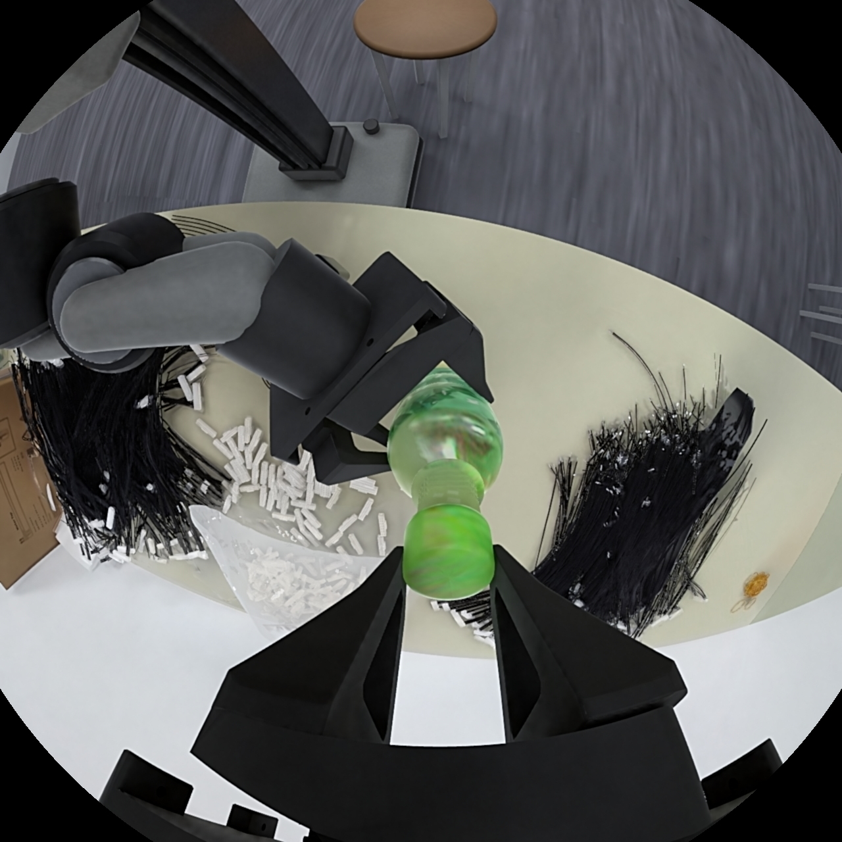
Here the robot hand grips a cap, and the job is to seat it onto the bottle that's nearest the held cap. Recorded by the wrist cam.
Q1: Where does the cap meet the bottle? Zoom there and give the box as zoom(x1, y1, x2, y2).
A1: zoom(370, 440, 520, 590)
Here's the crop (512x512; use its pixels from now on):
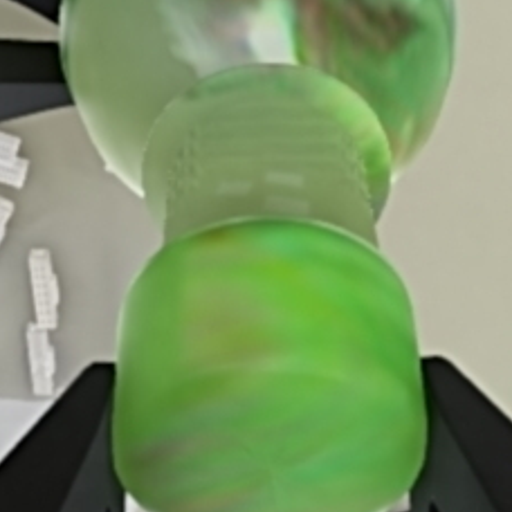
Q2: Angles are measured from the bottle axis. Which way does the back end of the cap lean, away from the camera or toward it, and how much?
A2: Away from the camera, 8 degrees.
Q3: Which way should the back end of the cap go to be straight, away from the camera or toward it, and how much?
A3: Toward the camera, 8 degrees.
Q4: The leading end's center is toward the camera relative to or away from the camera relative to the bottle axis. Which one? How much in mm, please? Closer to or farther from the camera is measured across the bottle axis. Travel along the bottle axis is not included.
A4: 0 mm
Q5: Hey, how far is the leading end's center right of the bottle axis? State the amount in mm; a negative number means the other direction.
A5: -1
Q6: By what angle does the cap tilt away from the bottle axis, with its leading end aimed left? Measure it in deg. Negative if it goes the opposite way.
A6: 0
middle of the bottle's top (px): (270, 260)
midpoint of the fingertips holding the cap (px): (267, 406)
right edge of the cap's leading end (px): (411, 314)
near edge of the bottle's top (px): (268, 167)
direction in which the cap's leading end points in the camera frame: [0.04, -0.46, 0.89]
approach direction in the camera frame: [0.05, -0.34, 0.94]
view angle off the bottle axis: 36°
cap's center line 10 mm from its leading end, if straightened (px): (267, 385)
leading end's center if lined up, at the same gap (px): (272, 322)
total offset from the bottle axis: 1 mm
